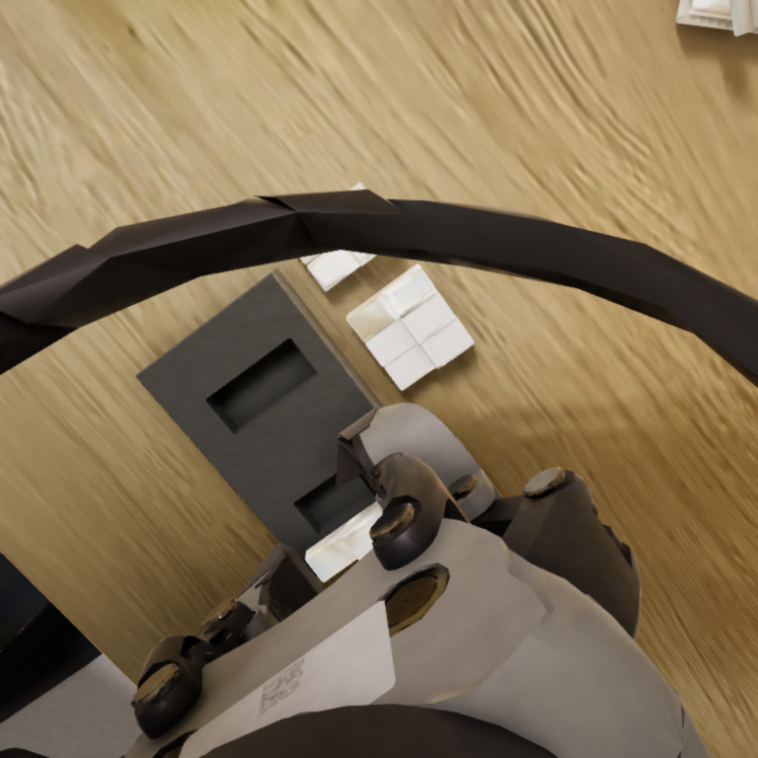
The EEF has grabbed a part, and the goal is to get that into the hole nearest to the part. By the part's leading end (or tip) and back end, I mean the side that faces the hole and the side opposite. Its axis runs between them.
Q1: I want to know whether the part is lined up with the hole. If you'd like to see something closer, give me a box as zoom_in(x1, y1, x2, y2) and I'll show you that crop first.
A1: zoom_in(250, 370, 540, 660)
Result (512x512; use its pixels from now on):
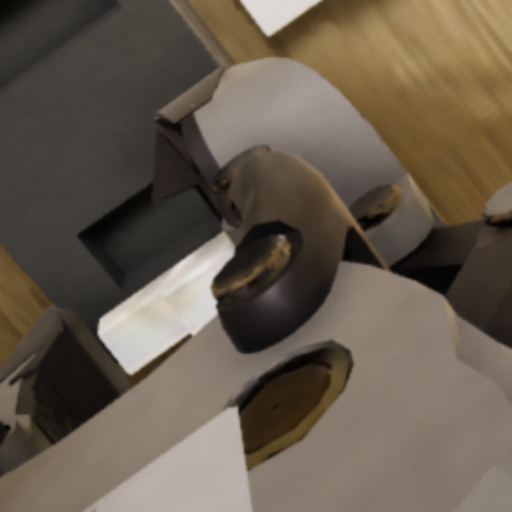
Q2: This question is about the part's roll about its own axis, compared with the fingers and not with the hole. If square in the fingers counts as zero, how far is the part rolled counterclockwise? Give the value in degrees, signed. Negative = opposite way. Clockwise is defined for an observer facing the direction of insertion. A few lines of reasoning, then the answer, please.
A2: Across its leading end, its midline runs from [114, 339] to [242, 249]
Square in the fingers, that would run from [114, 340] to [241, 248]
So it's rolled about 1° clockwise
So: -1
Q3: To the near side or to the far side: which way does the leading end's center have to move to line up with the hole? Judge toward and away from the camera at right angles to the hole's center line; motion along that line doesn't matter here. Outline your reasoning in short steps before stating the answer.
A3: Leading end at [178, 294], hole at [172, 215]
Gap along the axis ≈ 5.6 mm
Pushed straight in, it lands at [178, 277]
Its miss has a component of 62.5 px to the far side
Scale that way ≈ 5.45 px/mm
Offset = 62.5 / 5.45 = 11.5 mm
So: near side
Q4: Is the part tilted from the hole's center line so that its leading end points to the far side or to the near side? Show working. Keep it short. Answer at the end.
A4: If it were straight, the part would be seen about 29° from end-on
It's seen about 22° from end-on
Its back end leans 29 - 22 = 7° to the near side, so its leading end points to the far side
So: far side
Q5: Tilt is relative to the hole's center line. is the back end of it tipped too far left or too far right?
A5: right
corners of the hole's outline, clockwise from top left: [75, 235], [221, 134], [268, 194], [124, 292]
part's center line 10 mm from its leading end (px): [179, 319]
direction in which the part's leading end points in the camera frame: [-0.07, -0.14, 0.99]
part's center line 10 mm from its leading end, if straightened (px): [177, 327]
